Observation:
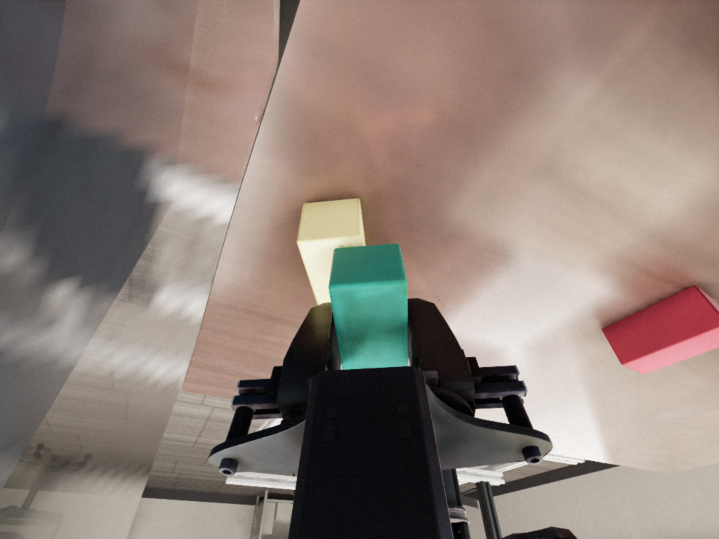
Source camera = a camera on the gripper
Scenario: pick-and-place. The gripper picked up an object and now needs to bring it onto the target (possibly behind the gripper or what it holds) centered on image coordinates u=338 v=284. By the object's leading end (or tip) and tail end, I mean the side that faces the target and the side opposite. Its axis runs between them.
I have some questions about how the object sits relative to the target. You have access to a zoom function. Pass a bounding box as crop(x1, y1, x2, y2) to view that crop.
crop(250, 190, 510, 450)
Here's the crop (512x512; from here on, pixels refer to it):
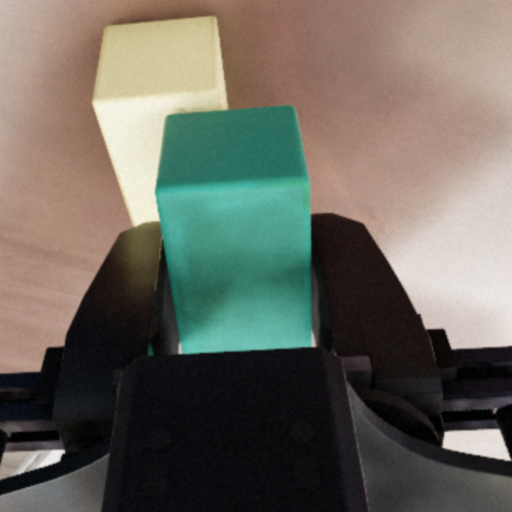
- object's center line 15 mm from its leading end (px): [240, 257]
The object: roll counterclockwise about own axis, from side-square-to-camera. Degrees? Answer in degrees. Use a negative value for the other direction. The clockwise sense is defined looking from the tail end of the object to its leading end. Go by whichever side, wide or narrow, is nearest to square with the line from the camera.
2
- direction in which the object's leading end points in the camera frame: [0.00, -0.55, 0.83]
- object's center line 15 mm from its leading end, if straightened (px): [240, 267]
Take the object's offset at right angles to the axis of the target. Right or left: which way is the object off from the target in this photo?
It's off to the right.
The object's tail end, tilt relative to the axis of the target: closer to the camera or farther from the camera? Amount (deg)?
14° closer
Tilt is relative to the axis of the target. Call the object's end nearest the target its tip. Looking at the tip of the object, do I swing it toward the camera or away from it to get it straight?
Toward
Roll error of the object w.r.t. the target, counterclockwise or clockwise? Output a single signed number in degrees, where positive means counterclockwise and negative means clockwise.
-1
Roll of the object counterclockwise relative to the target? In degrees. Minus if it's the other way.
-1
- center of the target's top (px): [175, 185]
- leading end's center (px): [238, 215]
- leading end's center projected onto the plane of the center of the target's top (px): [237, 187]
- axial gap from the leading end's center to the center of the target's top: 9.0 mm
